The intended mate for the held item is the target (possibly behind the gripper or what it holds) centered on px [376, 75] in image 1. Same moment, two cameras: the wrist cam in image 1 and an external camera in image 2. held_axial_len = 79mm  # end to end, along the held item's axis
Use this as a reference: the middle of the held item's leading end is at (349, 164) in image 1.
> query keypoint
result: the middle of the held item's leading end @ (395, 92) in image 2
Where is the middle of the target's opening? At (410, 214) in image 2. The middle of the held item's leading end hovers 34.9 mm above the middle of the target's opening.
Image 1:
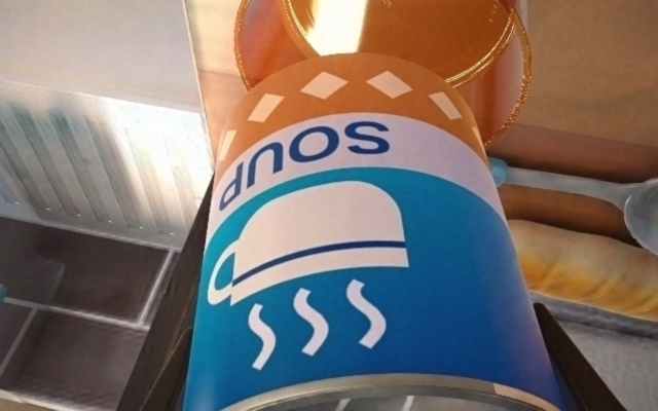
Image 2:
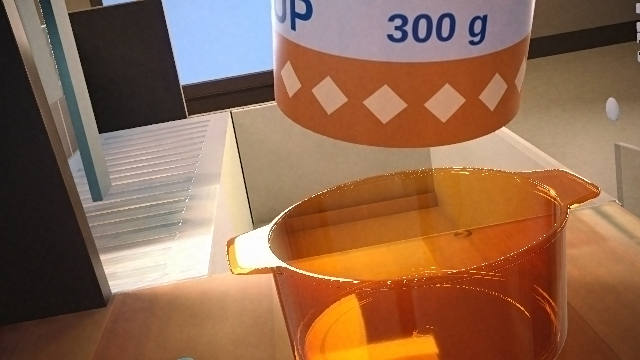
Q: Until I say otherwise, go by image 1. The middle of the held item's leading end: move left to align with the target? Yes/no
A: No
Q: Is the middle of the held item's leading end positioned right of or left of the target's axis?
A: Left
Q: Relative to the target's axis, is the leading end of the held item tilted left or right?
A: Left
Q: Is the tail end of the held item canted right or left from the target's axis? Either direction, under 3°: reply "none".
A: Right
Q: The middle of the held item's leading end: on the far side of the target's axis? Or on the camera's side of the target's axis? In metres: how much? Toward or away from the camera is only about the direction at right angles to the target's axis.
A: 0.0006 m to the camera's side
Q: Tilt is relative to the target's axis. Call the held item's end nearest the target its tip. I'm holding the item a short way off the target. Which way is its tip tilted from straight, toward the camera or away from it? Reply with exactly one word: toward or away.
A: away
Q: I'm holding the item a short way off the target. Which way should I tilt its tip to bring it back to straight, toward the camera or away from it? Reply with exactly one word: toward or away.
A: toward
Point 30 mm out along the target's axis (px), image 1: (356, 152)
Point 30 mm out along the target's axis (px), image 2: (396, 111)
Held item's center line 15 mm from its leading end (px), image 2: (398, 38)
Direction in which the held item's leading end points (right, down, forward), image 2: [0.01, 0.86, 0.51]
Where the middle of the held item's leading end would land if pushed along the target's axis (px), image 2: (411, 213)
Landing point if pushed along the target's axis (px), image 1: (372, 73)
